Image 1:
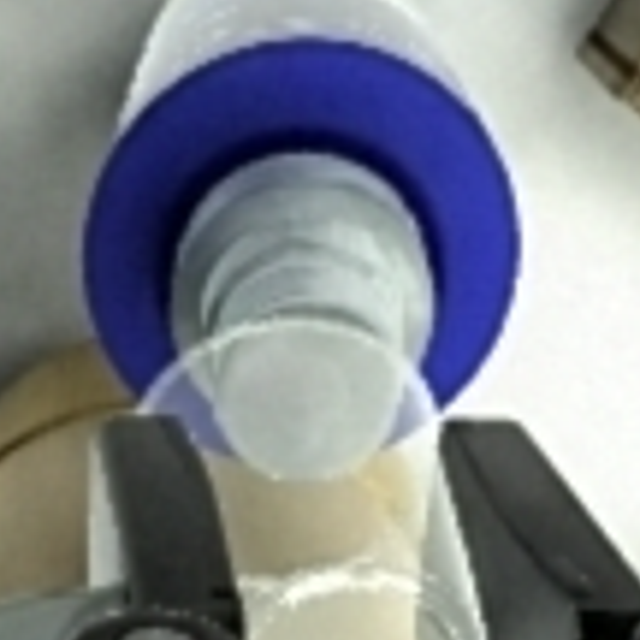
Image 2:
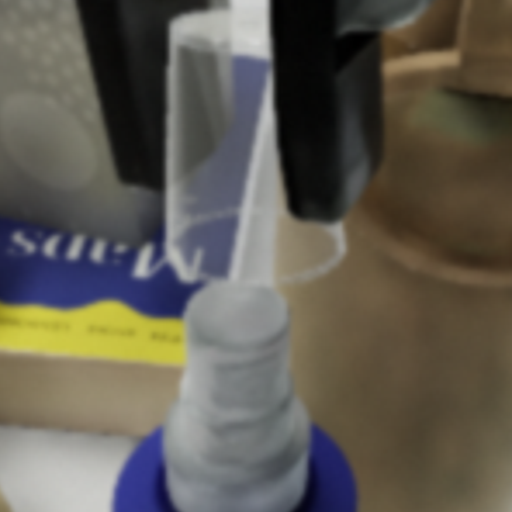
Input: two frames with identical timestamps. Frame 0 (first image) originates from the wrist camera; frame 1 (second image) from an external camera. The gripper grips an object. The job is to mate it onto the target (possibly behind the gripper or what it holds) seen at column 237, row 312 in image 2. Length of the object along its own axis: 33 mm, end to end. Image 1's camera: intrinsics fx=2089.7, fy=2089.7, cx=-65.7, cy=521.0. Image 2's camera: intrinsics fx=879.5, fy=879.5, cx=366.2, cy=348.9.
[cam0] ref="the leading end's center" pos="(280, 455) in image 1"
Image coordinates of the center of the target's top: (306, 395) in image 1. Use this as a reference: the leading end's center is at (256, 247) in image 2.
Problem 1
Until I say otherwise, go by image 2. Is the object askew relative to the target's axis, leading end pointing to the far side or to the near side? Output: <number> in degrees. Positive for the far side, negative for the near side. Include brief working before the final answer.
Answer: If it were straight, the object would be seen about 50° from end-on
It's seen about 65° from end-on
Its tail end leans 65 - 50 = 15° to the far side, so its leading end points to the near side
Answer: -15
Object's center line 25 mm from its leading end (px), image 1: (329, 622)
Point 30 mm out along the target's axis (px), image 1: (313, 508)
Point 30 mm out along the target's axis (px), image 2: (238, 159)
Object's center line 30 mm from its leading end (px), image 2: (249, 47)
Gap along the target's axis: 14.0 mm
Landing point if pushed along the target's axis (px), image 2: (254, 312)
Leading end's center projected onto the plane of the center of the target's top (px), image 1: (279, 406)
